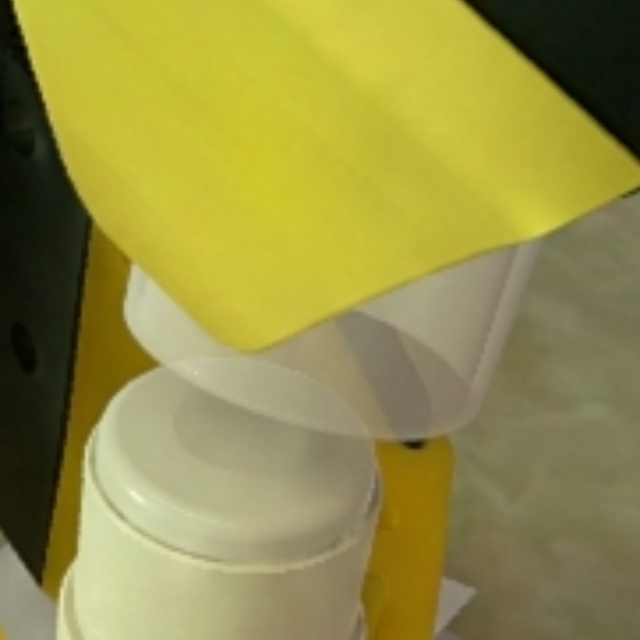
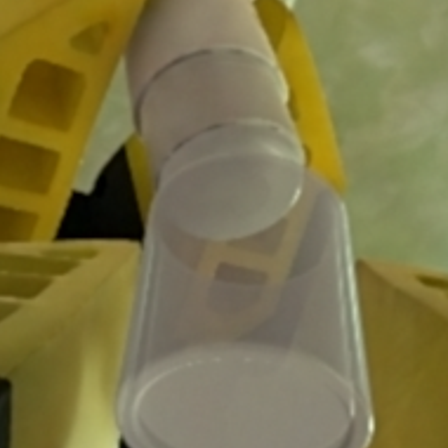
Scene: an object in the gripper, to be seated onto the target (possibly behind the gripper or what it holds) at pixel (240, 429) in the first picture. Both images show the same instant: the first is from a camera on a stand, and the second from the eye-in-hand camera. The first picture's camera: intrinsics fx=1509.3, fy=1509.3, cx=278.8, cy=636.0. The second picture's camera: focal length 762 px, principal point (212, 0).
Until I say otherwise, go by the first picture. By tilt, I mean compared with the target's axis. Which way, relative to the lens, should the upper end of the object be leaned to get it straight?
Toward the lens

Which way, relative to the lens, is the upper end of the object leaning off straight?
Away from the lens

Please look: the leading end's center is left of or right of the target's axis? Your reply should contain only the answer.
Right

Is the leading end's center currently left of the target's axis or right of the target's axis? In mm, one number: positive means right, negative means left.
3.6

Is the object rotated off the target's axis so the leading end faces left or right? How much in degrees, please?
6° left

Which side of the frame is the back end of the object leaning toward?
Right
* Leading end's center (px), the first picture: (304, 353)
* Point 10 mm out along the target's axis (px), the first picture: (256, 314)
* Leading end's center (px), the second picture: (247, 224)
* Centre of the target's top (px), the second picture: (237, 196)
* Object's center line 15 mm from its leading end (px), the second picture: (244, 327)
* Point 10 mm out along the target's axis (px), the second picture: (255, 254)
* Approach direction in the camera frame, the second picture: [-0.21, -0.54, 0.82]
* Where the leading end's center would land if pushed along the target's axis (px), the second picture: (233, 179)
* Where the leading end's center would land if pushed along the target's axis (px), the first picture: (289, 441)
